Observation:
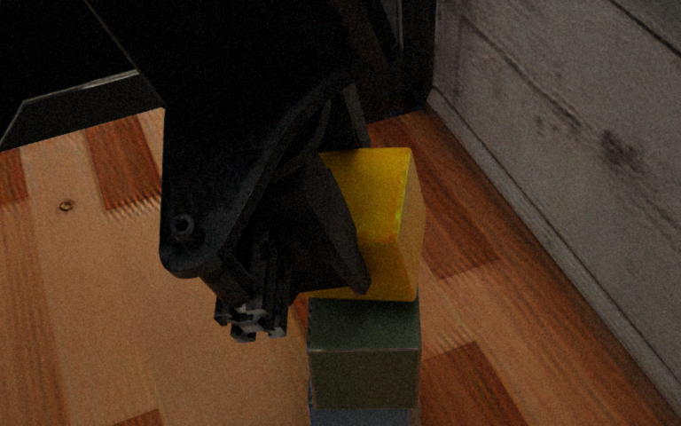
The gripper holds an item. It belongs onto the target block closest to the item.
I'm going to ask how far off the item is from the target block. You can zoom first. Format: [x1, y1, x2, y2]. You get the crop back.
[240, 106, 560, 426]
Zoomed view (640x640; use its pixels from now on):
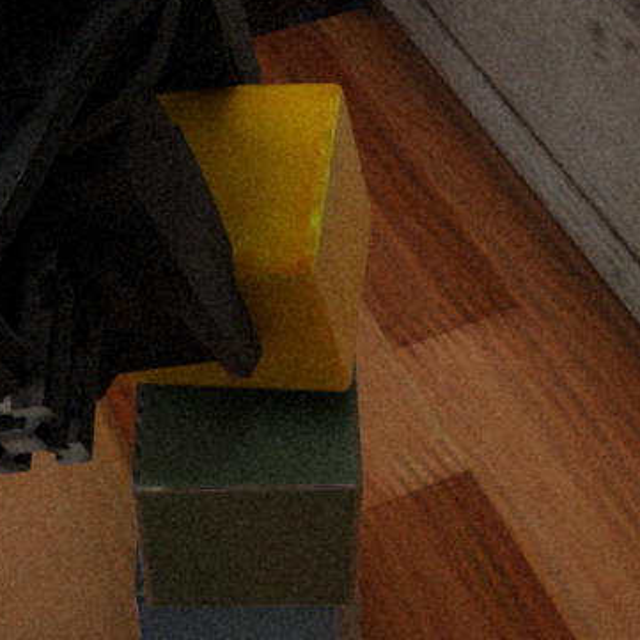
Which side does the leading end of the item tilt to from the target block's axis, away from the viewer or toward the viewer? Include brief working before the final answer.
If it were straight, the item would be seen about 40° from end-on
It's seen about 34° from end-on
Its tail end leans 40 - 34 = 6° toward the viewer, so its leading end points away from the viewer
So: Away
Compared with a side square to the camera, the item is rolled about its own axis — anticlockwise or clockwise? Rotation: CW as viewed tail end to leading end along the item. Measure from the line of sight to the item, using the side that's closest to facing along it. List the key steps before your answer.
Across its leading end, its midline runs from (151, 297) to (362, 302)
Square to the camera, that would run from (152, 337) to (357, 262)
So it's rolled about 26° clockwise
So: Clockwise
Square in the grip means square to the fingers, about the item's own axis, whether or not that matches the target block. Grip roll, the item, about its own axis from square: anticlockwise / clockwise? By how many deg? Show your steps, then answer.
Across its leading end, its midline runs from (151, 297) to (362, 302)
Square in the fingers, that would run from (149, 310) to (363, 288)
So it's rolled about 8° clockwise
So: Clockwise, 8°
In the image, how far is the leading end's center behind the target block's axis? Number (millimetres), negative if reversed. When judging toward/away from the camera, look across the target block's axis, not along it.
11.1
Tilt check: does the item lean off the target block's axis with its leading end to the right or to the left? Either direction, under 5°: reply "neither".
Right
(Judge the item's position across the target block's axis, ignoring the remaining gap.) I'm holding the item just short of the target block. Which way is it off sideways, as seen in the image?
Right.
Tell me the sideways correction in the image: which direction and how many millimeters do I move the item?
Left, 1.5 mm
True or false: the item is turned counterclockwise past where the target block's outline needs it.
False
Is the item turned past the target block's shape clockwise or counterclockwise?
clockwise
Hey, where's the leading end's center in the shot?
(254, 300)
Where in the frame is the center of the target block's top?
(246, 393)
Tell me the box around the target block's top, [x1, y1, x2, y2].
[128, 304, 365, 491]
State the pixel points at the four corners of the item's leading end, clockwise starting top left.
(169, 213), (374, 214), (350, 397), (131, 388)
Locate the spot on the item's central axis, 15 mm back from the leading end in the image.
(231, 237)
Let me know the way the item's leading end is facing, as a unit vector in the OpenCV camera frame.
[0.22, 0.57, 0.79]
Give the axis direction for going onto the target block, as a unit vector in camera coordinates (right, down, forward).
[0.04, 0.69, 0.73]
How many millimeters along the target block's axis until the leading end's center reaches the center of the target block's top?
5.9 mm
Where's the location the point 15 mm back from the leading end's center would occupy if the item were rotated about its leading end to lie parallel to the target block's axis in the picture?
(252, 223)
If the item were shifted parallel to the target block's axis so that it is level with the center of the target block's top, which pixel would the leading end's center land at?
(255, 327)
